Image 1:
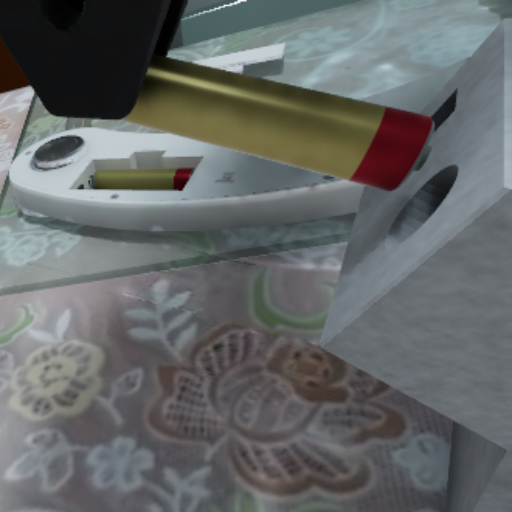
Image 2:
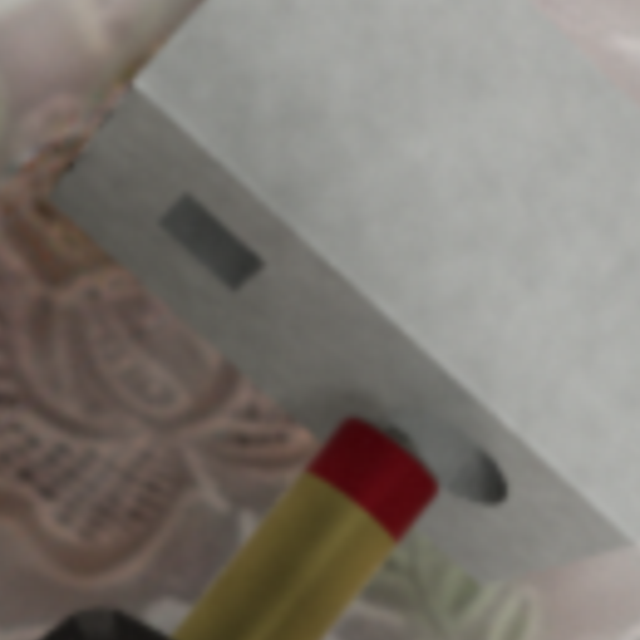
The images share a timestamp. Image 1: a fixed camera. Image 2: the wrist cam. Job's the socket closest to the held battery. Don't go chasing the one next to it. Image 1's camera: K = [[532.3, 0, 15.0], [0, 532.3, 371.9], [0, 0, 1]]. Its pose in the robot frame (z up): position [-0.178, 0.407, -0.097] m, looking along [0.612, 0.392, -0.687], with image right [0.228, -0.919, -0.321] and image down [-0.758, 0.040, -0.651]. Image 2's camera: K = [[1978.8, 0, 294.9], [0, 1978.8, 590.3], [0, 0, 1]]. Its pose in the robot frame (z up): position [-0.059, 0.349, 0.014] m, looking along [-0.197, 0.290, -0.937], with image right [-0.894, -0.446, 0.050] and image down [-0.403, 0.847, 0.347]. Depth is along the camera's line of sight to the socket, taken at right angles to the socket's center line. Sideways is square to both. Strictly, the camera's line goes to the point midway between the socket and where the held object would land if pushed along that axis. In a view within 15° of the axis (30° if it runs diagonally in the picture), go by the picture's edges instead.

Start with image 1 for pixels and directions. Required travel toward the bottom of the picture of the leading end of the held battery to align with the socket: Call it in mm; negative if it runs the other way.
5.5
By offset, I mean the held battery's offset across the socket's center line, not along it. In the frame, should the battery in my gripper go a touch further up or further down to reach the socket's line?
down
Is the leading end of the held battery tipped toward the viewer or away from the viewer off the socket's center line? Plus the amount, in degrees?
3° toward
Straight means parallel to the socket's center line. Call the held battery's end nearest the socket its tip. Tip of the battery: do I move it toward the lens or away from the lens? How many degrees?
Away from the lens, 3°
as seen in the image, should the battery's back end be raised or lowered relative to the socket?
it should be raised.
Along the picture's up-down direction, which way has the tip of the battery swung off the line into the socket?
Upward
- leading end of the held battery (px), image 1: [424, 158]
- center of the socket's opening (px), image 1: [419, 207]
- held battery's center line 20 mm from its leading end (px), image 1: [279, 123]
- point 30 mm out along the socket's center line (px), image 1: [229, 112]
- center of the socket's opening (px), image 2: [446, 456]
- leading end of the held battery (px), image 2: [404, 438]
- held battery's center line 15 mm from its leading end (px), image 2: [295, 576]
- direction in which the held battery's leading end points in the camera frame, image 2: [0.62, -0.78, 0.11]
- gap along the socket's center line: 3.1 mm
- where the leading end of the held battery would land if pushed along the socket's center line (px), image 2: [424, 411]
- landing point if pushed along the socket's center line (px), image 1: [444, 168]
